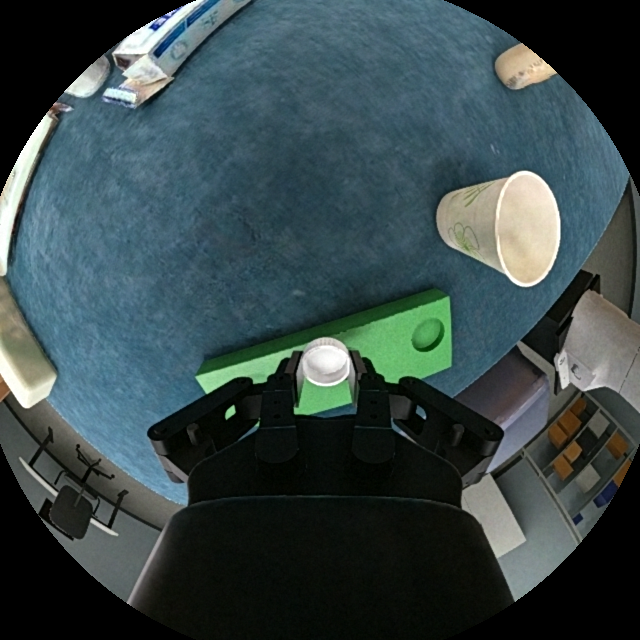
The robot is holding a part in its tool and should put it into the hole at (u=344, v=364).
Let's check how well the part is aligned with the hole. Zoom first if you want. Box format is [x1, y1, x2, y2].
[230, 250, 400, 420]
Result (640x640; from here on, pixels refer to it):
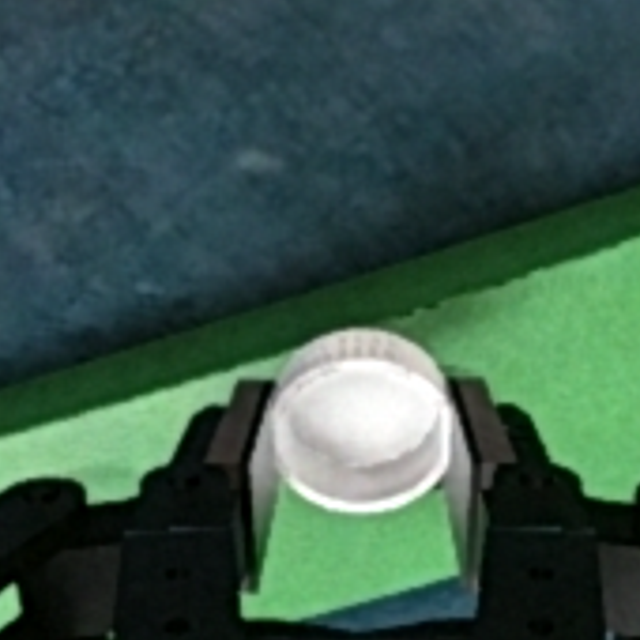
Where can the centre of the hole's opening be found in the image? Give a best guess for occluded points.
[431, 430]
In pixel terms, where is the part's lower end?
[361, 398]
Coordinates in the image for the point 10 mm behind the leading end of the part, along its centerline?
[361, 430]
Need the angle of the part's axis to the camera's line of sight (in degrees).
34 degrees
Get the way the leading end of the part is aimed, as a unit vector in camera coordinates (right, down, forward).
[0.02, -0.42, 0.91]
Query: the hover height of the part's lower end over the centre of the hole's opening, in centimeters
2.01 cm
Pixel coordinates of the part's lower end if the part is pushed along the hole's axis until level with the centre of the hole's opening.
[351, 345]
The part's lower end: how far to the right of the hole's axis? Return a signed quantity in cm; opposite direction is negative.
-1.21
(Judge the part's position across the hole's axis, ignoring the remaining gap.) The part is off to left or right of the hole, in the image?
Left
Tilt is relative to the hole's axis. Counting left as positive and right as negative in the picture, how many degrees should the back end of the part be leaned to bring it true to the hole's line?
-6°
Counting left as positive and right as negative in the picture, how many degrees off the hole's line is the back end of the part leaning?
6°
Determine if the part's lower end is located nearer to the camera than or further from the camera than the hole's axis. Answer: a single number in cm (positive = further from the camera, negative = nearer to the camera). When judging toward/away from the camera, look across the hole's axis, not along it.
-2.55
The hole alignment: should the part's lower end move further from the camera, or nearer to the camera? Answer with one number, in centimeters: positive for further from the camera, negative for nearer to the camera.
2.55
